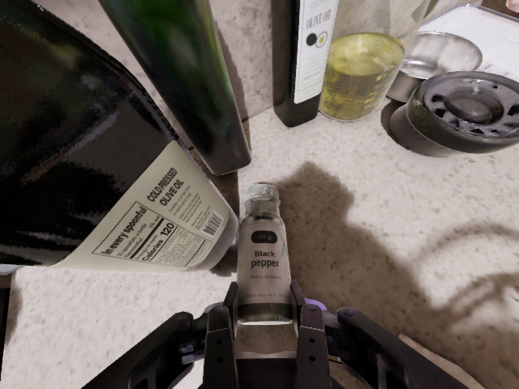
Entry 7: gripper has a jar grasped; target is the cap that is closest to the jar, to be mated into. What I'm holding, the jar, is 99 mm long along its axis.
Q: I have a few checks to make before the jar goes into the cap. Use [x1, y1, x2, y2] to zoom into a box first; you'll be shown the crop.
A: [150, 140, 330, 320]
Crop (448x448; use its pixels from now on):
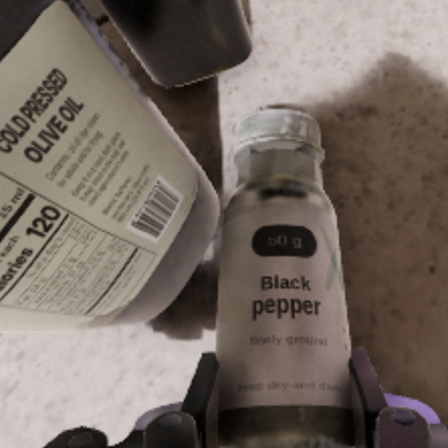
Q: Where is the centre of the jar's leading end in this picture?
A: (278, 173)
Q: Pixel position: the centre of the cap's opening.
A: (276, 159)
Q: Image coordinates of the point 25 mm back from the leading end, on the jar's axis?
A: (279, 225)
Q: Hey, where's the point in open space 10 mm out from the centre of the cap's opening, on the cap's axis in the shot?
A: (277, 180)
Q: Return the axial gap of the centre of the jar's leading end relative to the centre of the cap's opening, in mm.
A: 7.9
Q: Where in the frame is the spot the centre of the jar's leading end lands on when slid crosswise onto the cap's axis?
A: (277, 176)
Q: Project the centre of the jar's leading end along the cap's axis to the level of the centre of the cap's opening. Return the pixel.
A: (277, 157)
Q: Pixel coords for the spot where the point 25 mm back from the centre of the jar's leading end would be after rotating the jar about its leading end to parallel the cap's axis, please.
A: (281, 230)
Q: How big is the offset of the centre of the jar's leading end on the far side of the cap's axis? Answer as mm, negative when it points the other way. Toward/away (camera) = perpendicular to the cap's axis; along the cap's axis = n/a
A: -2.3
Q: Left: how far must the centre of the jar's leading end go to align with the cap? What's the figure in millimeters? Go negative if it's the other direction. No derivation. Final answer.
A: 0.6
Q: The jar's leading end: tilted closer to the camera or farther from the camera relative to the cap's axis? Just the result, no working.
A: Farther
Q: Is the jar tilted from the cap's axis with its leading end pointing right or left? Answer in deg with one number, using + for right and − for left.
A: 1
